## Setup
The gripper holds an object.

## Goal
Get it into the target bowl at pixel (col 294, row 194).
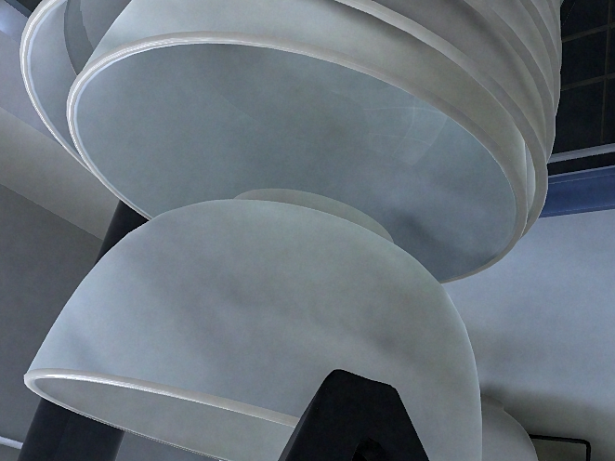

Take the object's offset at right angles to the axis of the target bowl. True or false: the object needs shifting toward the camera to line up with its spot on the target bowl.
True
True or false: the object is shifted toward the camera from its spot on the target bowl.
False
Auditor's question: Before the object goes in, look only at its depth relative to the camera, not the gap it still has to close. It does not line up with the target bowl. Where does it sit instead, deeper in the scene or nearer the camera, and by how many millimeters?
Deeper in the scene, 18.0 mm
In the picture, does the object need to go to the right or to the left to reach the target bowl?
It needs to go to the left.
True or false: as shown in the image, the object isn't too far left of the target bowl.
True
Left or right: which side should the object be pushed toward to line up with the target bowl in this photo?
left
